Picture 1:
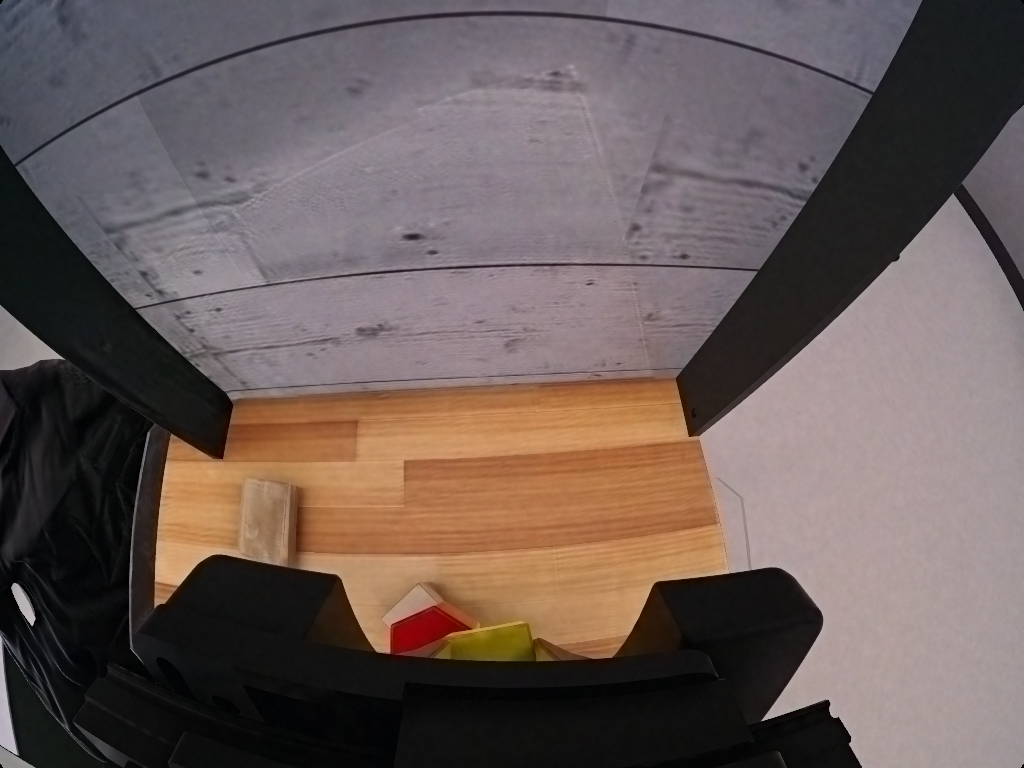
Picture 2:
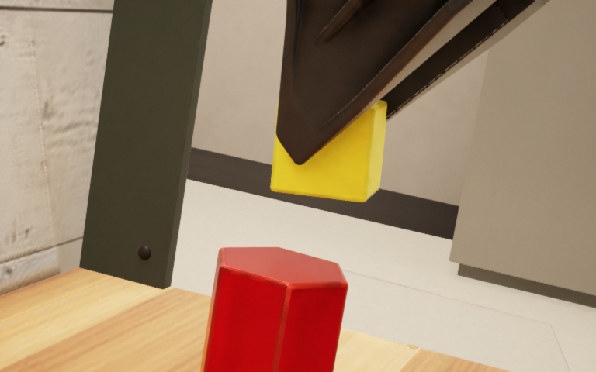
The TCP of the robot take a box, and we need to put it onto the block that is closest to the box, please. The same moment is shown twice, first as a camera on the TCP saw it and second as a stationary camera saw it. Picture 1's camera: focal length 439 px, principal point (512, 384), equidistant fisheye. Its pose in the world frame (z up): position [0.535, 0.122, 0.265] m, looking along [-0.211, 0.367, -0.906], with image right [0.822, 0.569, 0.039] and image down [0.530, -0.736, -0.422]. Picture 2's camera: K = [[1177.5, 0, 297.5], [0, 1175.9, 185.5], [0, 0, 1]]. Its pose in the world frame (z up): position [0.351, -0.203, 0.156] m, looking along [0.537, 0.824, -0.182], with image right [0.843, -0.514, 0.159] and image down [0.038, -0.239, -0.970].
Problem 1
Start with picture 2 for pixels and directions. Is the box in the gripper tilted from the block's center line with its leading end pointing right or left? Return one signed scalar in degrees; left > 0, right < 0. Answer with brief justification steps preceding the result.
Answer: Leading end at (326, 191)
10 mm back along its center line: (329, 159)
If it were straight, that would be at (331, 159)
The difference has a component of 2.3 px left
At about 3.23 px/mm, that's 2.3 / 3.23 = 0.7 mm
Its rear end leans asin(0.7 / 10) = 4° that way, so its leading end points right
=> -4

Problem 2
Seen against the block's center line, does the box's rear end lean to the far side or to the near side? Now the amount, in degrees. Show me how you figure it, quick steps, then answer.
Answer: Leading end at (326, 191)
10 mm back along its center line: (329, 159)
If it were straight, that would be at (331, 159)
The difference has a component of 0.2 px to the far side
At about 0.51 px/mm, that's 0.2 / 0.51 = 0.4 mm
Its rear end leans asin(0.4 / 10) = 2° that way, so its leading end points to the near side
=> Far side, 2 deg

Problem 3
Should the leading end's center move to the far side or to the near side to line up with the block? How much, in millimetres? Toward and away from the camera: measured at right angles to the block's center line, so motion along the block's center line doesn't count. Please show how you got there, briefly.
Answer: Picture 2: leading end at (326, 191), block at (282, 263)
Picture 1: leading end at (494, 662), block at (432, 652)
Let g be the gap along the axis, d the offset away from picture 2's camera, and s the offset to the right in picture 2
s ≈ 9.5 mm
In picture 2 it looks 24.4 mm out along the axis: 0.97 g + 0.25 d = 24.4
In picture 1 it looks -11.1 mm out along the axis: 0.22 g - 0.83 d + 0.52 s = -11.1
Solving: g = 18.9 mm, d = 24.3 mm
=> Near side, 24.3 mm
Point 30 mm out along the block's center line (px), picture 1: (420, 665)
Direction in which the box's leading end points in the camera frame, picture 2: [-0.09, 0.98, 0.15]
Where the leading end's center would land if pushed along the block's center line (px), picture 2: (316, 249)
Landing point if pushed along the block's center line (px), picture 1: (494, 654)
